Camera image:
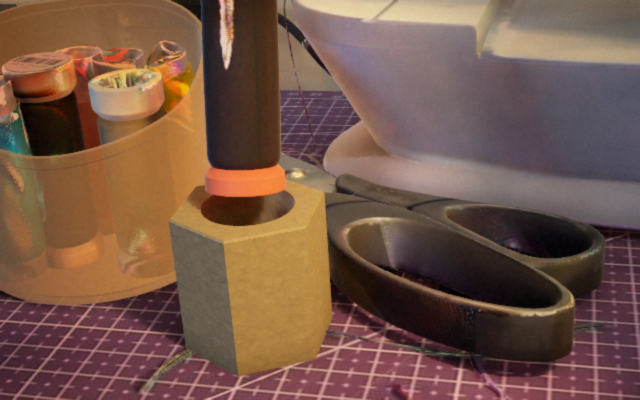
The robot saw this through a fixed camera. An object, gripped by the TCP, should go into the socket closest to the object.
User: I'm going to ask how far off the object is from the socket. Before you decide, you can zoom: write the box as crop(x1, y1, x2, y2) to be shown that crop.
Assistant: crop(130, 0, 460, 330)
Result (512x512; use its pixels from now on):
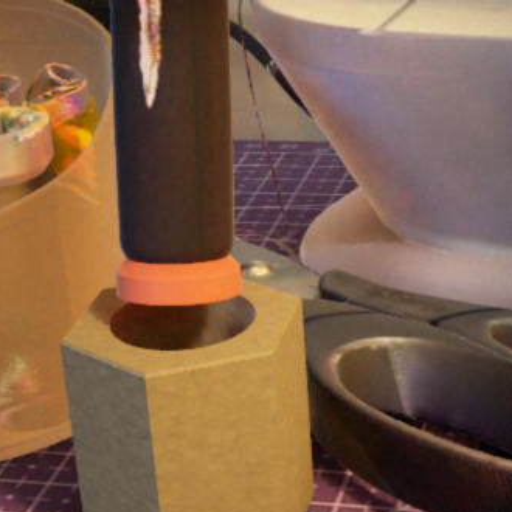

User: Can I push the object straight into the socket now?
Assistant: No. Tilt the object's top 4° left and 13° to the near side, pivoting on its lower end. Then slide it straight in.
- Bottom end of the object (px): (179, 294)
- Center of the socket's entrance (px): (182, 318)
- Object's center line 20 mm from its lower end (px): (174, 162)
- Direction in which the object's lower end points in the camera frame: [0.02, 0.98, 0.19]
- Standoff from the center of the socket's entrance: 3.8 mm
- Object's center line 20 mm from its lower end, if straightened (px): (166, 169)
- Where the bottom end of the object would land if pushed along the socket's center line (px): (181, 317)
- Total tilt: 14°
